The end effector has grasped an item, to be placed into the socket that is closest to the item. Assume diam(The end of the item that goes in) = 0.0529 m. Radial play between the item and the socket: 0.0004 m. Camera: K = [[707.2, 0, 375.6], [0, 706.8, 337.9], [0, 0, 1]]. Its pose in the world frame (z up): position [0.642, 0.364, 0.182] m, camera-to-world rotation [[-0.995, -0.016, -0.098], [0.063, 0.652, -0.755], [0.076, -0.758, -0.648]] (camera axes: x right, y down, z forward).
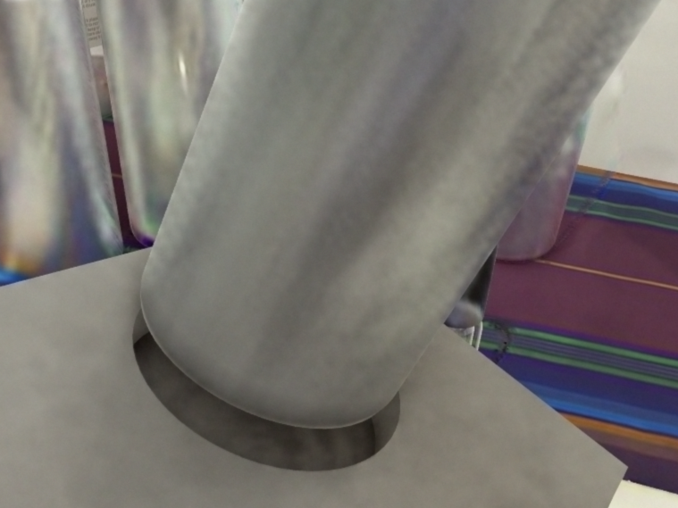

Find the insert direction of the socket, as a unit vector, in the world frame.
[0.35, 0.04, -0.94]

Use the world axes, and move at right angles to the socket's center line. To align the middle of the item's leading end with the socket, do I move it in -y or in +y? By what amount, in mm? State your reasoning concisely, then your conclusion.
Move right ≈ 2.6 mm, along [-0.91, 0.24, -0.33]
Move away from the camera ≈ -3.7 mm, along [-0.21, -0.97, -0.12]
y: 2.6 × 0.24 + -3.7 × -0.97 = 4.2 mm
=> 4.2 mm +y

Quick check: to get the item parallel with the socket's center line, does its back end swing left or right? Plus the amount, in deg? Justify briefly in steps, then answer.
Leading end at (274, 331)
50 mm back along its center line: (392, 99)
If it were straight, that would be at (382, 96)
The difference has a component of 10.8 px right
At about 6.39 px/mm, that's 10.8 / 6.39 = 1.7 mm
Its back end leans asin(1.7 / 50) = 2° that way, so its leading end points left
=> 2° left

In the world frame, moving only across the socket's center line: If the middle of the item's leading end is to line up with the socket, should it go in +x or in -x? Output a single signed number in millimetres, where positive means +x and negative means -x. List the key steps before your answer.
Move right ≈ 2.6 mm, along [-0.91, 0.24, -0.33]
Move away from the camera ≈ -3.7 mm, along [-0.21, -0.97, -0.12]
x: 2.6 × -0.91 + -3.7 × -0.21 = -1.6 mm
=> -1.6

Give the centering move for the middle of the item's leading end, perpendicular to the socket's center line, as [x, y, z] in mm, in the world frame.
[-1.6, 4.2, -0.4]

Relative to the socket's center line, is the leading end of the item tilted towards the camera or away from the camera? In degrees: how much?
2° towards

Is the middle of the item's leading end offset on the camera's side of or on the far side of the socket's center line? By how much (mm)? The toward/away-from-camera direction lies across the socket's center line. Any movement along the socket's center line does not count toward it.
3.7 mm to the far side

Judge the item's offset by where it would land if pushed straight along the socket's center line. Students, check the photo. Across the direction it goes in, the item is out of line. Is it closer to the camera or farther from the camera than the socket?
Farther
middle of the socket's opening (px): (275, 360)
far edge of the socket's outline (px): (305, 293)
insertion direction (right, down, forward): [-0.42, 0.73, 0.54]
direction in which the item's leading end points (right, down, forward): [-0.45, 0.73, 0.51]
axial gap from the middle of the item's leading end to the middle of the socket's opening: 3.6 mm
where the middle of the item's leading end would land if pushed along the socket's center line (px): (268, 344)
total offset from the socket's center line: 4.5 mm
